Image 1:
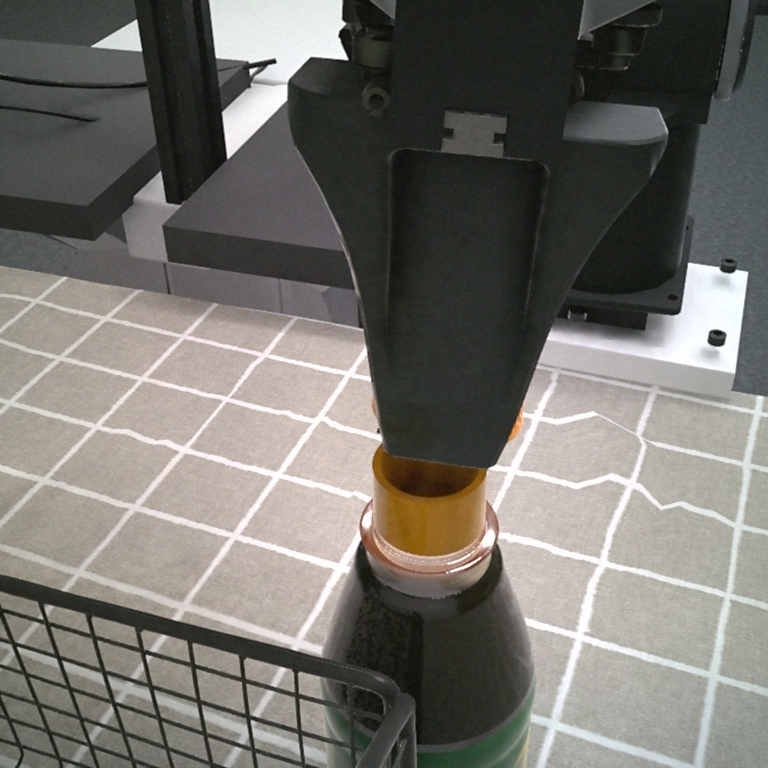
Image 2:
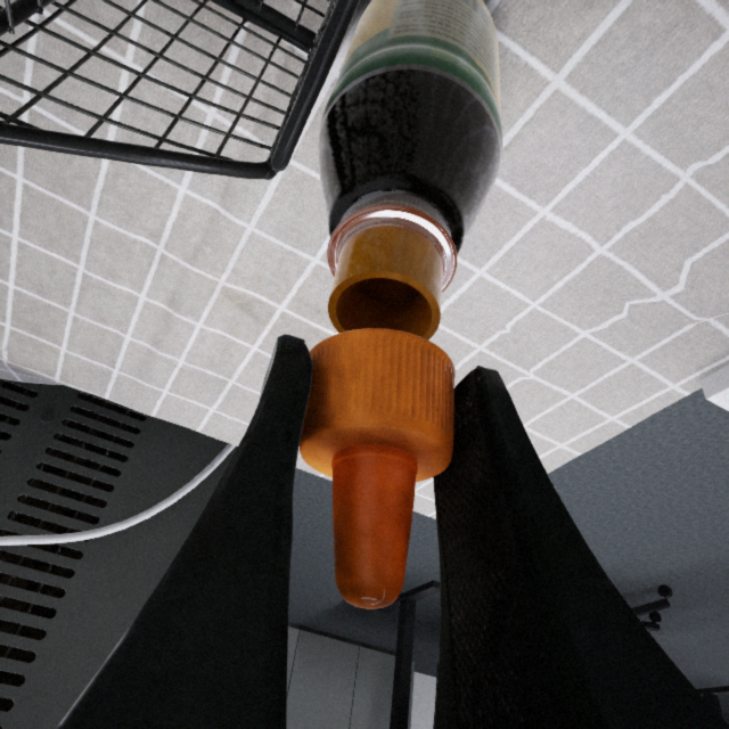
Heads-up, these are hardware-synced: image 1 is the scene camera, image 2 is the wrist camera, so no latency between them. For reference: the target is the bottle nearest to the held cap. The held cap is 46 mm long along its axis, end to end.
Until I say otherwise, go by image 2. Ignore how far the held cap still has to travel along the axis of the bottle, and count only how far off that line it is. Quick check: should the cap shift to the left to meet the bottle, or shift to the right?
It should shift to the left.
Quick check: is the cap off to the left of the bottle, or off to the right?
It's off to the right.
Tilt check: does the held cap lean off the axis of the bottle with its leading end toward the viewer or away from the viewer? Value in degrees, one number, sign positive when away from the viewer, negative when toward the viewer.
-6.8
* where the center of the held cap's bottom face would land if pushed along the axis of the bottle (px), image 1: (445, 459)
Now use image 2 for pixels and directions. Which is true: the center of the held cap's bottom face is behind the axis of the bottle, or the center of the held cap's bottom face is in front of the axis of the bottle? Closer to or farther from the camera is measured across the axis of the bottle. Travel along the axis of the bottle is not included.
behind
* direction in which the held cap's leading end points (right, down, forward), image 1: [-0.10, 0.84, 0.53]
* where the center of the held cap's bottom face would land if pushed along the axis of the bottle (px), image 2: (385, 326)
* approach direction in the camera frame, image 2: [0.13, -0.76, 0.64]
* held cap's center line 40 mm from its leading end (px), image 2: (368, 569)
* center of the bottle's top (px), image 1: (430, 463)
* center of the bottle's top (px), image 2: (383, 315)
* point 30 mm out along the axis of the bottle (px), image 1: (432, 350)
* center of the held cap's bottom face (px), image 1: (446, 410)
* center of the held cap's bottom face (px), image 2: (378, 372)
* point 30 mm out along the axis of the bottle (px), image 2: (366, 427)
